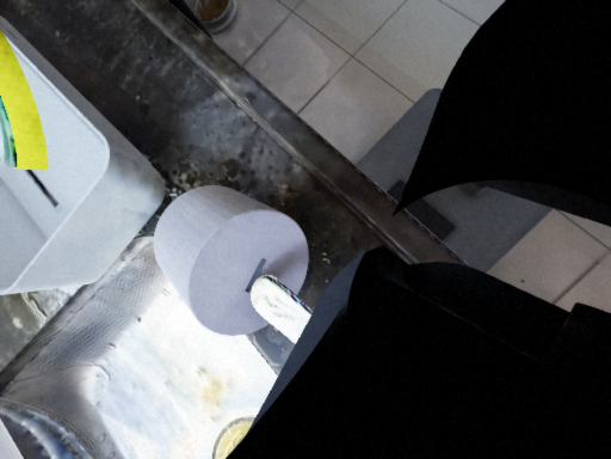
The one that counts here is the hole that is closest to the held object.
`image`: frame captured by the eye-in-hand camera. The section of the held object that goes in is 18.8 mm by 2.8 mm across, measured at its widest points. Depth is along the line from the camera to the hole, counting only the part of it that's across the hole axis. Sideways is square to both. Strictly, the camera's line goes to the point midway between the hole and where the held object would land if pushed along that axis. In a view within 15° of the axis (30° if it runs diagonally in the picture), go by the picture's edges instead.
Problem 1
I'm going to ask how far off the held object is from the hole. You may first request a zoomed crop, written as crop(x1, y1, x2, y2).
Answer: crop(200, 250, 320, 370)
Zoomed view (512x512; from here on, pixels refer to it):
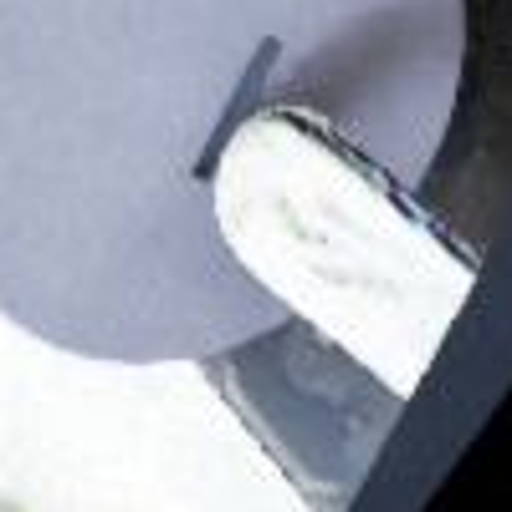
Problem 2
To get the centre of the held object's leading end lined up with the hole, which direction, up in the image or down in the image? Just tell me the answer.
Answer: up
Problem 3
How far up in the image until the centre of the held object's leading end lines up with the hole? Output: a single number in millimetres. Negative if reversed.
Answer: 3.7
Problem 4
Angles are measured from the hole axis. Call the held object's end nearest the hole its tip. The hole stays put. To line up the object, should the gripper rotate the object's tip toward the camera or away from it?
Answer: Rotate the tip 5° away from the camera.
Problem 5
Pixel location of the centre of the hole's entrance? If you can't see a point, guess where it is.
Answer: [237, 108]
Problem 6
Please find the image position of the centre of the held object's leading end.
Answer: [232, 144]
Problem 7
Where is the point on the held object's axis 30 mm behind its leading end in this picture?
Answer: [387, 278]
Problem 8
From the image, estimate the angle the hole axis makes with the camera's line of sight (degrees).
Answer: 39°
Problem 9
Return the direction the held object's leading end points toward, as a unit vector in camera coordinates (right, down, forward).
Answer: [-0.64, -0.35, 0.68]
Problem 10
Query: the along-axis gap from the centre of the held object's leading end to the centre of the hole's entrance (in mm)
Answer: 1.2 mm
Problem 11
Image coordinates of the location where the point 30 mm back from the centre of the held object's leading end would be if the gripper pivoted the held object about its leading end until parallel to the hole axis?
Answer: [374, 267]
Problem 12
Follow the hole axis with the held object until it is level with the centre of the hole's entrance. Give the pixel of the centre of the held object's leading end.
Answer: [228, 140]
